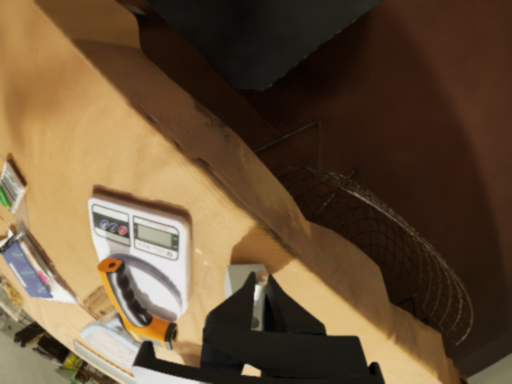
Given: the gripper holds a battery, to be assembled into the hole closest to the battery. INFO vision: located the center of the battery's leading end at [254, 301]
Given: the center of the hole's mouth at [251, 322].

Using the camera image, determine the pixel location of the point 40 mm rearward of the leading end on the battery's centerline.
[260, 279]
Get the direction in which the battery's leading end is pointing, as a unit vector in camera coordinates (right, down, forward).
[-0.11, 0.73, 0.68]
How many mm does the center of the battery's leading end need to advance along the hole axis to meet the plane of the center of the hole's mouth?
34.1 mm
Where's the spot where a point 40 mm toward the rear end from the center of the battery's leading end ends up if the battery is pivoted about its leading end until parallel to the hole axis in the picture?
[264, 270]
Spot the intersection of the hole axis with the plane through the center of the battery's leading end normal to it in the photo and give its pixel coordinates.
[258, 302]
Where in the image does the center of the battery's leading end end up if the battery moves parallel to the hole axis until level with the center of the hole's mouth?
[248, 321]
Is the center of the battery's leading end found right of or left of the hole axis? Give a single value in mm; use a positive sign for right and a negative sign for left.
-3.3
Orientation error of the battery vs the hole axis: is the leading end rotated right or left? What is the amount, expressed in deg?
0°
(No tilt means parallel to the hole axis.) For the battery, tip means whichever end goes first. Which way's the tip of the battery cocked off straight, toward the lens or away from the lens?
Away
